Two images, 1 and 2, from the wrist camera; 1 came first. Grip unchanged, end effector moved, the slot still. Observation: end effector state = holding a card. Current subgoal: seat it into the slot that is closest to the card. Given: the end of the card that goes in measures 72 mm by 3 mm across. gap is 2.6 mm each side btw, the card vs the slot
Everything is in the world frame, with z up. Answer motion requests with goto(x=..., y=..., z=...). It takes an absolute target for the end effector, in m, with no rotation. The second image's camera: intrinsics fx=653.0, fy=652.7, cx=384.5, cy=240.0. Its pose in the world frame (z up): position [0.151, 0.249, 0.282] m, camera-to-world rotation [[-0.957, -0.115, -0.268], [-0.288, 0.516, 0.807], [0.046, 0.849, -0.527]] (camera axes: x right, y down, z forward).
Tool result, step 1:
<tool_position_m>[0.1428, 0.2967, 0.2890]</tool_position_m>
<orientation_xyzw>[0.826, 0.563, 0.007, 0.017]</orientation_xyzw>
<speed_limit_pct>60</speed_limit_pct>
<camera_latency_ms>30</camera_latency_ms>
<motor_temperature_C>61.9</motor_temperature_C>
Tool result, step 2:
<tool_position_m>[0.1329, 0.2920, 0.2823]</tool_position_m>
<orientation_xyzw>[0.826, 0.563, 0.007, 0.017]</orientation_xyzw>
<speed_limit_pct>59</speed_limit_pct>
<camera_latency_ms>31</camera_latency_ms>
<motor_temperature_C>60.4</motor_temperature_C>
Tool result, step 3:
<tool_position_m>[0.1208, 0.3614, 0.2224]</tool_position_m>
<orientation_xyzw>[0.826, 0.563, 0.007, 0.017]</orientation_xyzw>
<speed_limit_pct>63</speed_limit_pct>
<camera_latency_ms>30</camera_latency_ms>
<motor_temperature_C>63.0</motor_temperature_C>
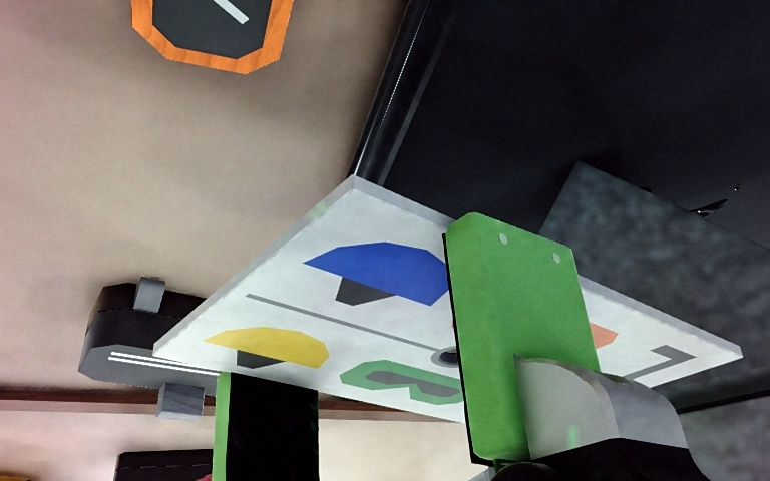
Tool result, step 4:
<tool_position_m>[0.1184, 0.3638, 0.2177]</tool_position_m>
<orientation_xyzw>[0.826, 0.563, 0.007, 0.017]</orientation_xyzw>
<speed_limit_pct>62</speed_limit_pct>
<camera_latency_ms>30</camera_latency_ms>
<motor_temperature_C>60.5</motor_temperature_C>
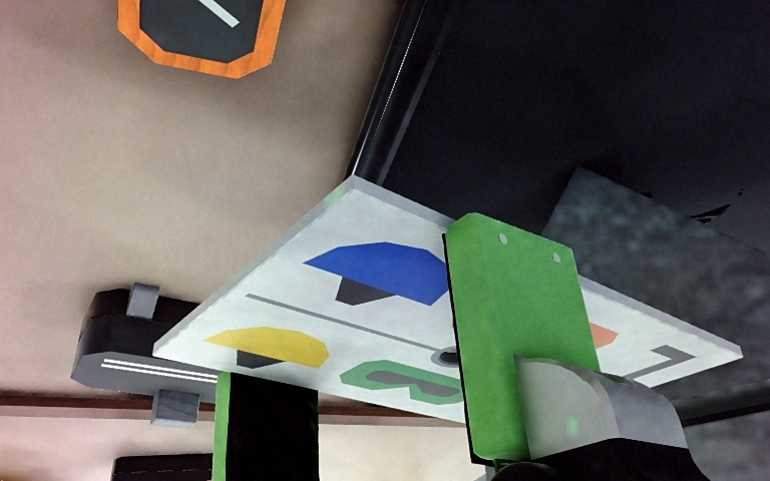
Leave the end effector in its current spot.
goto(x=0.1184, y=0.3638, z=0.2177)
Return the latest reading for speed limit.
62%
